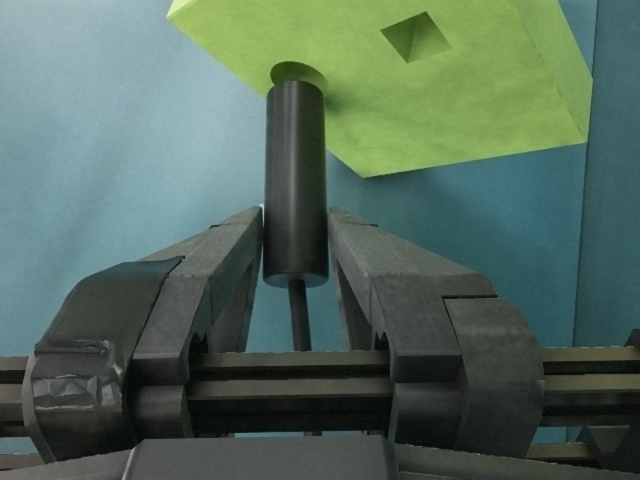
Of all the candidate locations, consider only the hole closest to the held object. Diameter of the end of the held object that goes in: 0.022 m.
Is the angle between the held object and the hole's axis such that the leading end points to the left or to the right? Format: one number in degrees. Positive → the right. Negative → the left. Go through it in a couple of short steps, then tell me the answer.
Leading end at (295, 97)
50 mm back along its center line: (296, 219)
If it were straight, that would be at (258, 216)
The difference has a component of 36.5 px to the right
At about 2.9 px/mm, that's 36.5 / 2.9 = 12.6 mm
Its back end leans asin(12.6 / 50) = 15° that way, so its leading end points to the left
So: -15
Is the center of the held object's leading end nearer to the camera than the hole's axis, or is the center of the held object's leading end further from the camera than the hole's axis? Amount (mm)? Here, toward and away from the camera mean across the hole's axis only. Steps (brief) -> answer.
Leading end at (295, 97), hole at (299, 82)
Gap along the axis ≈ 5.3 mm
Pushed straight in, it lands at (298, 86)
Its miss has a component of 3.8 px further from the camera
Scale that way ≈ 1.54 px/mm
Offset = 3.8 / 1.54 = 2.5 mm
So: 2.5 mm further
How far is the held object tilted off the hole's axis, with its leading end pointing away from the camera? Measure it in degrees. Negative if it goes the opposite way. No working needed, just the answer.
+5
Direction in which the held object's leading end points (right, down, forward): [-0.02, -0.94, 0.34]
